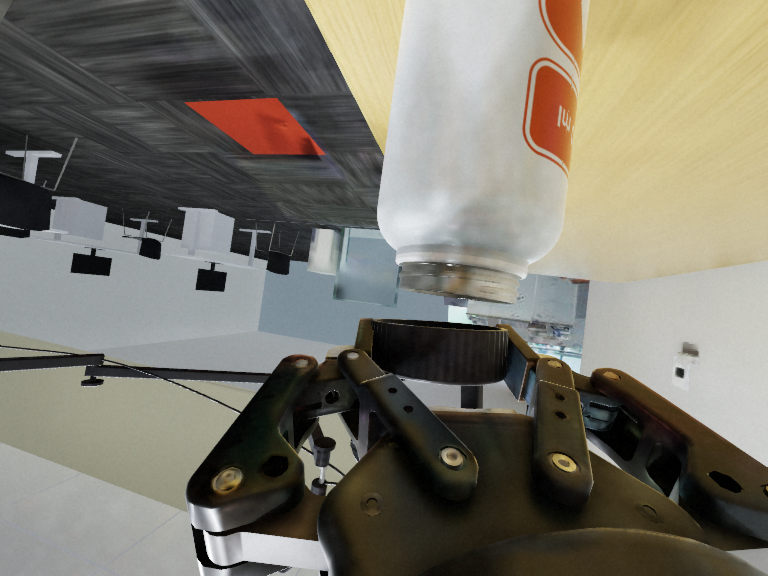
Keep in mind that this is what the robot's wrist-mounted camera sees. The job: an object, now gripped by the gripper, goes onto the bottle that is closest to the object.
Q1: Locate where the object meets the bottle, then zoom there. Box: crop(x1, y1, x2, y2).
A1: crop(320, 180, 600, 460)
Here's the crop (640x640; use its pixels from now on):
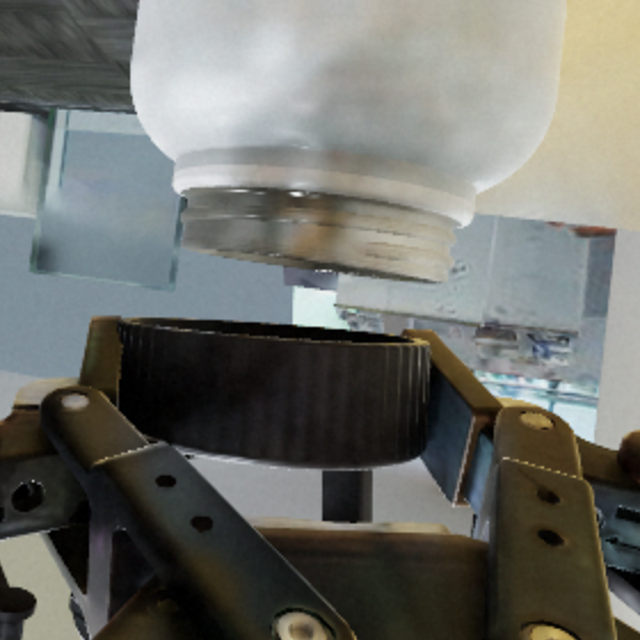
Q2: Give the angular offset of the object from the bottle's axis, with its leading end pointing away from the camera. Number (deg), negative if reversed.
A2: 1
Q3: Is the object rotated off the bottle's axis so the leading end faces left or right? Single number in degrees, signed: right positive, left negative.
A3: -4
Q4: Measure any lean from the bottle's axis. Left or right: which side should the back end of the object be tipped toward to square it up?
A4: Left
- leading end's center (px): [268, 328]
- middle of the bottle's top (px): [307, 266]
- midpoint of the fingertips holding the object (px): [253, 347]
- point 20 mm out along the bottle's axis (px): [295, 354]
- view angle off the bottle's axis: 88°
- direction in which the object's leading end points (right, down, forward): [0.07, -1.00, 0.05]
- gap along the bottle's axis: 15.1 mm
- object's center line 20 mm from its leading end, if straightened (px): [256, 417]
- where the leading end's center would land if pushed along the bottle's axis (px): [277, 261]
